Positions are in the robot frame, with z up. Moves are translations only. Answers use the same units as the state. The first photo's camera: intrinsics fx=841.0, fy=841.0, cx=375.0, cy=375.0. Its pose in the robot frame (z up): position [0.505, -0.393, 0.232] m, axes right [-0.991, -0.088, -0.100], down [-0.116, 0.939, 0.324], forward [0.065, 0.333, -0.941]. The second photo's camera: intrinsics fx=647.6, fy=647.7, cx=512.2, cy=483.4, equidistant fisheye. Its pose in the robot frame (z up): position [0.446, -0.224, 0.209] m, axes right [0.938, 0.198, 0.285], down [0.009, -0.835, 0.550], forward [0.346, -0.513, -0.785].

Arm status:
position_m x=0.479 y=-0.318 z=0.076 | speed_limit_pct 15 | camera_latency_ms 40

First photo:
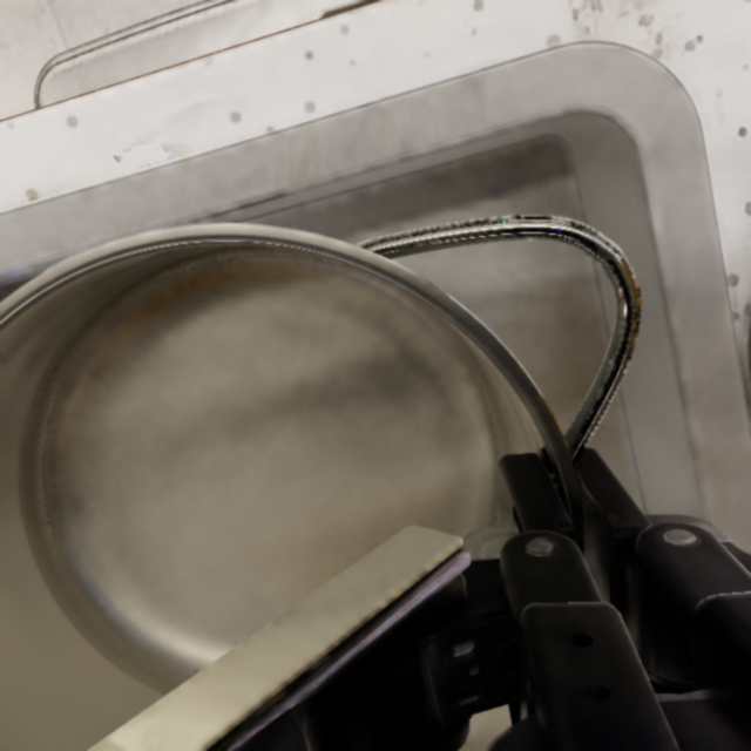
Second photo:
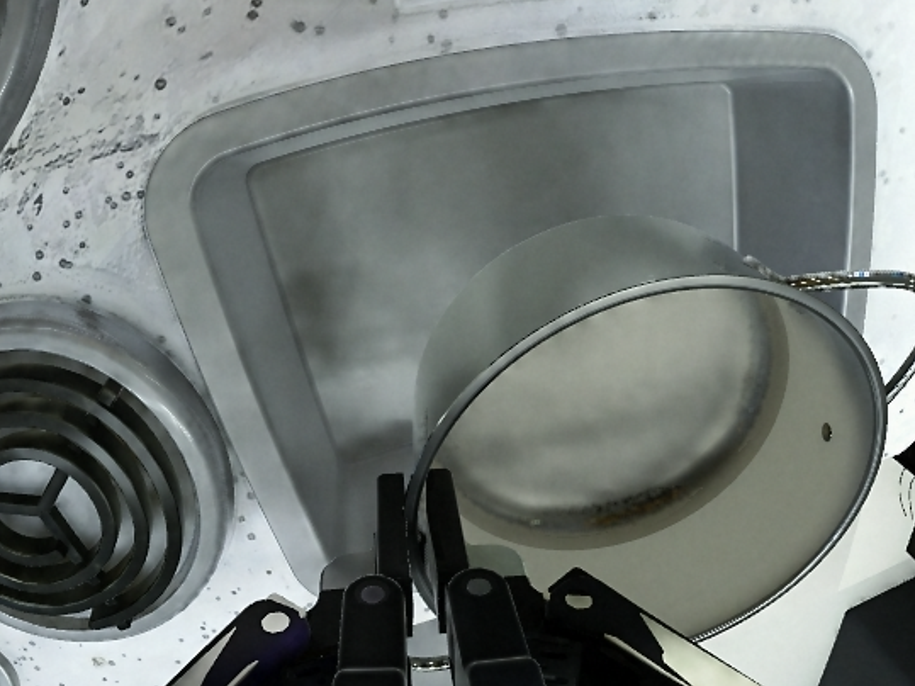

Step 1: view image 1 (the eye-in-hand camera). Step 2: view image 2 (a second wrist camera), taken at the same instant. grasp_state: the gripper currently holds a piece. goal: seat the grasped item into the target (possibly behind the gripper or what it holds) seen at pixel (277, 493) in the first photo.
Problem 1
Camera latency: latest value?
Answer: 40 ms
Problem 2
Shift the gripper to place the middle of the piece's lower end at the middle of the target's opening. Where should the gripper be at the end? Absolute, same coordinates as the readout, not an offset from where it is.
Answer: x=0.482 y=-0.302 z=0.057
